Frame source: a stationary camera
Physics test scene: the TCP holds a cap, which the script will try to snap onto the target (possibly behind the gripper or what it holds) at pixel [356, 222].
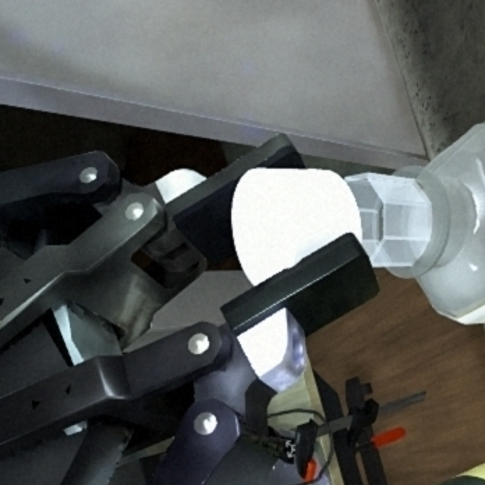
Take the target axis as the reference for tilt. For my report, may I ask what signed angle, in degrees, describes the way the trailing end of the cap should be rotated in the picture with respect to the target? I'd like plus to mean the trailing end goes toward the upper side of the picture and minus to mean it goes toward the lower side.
+4°
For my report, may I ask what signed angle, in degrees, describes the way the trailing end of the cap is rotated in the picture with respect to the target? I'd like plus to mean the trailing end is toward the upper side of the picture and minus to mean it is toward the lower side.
-4°
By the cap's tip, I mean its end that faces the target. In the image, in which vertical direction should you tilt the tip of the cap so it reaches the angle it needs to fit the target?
Down
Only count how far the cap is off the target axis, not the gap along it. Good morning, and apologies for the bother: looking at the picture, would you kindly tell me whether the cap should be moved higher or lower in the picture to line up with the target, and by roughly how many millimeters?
Higher, by 3.3 mm
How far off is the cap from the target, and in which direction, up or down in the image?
3.3 mm down
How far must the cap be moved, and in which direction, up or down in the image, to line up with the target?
3.3 mm up
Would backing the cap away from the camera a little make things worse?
Yes
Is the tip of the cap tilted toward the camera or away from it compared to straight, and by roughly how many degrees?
Toward the camera, 2°
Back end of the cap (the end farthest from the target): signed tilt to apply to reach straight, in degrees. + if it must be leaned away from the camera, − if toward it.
-2°
